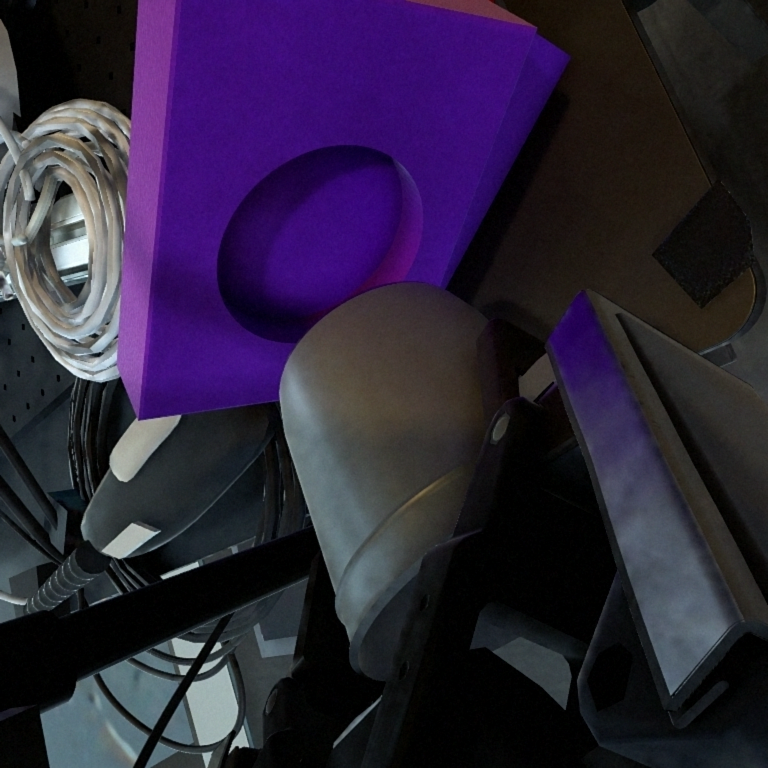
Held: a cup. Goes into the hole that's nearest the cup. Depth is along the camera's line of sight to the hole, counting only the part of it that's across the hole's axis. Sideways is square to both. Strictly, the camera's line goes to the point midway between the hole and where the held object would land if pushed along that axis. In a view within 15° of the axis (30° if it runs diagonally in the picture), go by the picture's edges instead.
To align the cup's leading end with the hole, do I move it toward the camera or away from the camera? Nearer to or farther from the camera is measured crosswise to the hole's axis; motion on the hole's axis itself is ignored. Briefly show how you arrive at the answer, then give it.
Leading end at (374, 361), hole at (326, 253)
Gap along the axis ≈ 33.2 mm
Pushed straight in, it lands at (323, 294)
Its miss has a component of 30.6 px away from the camera
Scale that way ≈ 2.49 px/mm
Offset = 30.6 / 2.49 = 12.3 mm
So: toward
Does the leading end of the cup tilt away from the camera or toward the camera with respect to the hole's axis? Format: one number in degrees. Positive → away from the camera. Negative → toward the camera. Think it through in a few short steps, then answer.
Leading end at (374, 361)
30 mm back along its center line: (424, 441)
If it were straight, that would be at (430, 436)
The difference has a component of 0.6 px away from the camera
At about 2.09 px/mm, that's 0.6 / 2.09 = 0.3 mm
Its back end leans asin(0.3 / 30) = 1° that way, so its leading end points toward the camera
So: -1
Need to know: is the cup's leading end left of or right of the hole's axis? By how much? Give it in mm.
8.0 mm left
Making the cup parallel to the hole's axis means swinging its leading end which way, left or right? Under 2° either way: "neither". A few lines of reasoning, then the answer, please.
Leading end at (374, 361)
30 mm back along its center line: (424, 441)
If it were straight, that would be at (430, 436)
The difference has a component of 7.4 px left
At about 3.98 px/mm, that's 7.4 / 3.98 = 1.9 mm
Its back end leans asin(1.9 / 30) = 4° that way, so its leading end points right
So: left
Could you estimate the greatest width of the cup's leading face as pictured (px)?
205
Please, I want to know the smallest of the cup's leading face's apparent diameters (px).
127
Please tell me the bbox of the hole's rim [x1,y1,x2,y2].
[217, 145, 422, 343]
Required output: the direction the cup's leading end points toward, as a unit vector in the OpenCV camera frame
[-0.43, -0.68, 0.59]
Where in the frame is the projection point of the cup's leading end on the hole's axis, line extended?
(379, 320)
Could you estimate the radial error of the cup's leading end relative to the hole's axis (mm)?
14.6
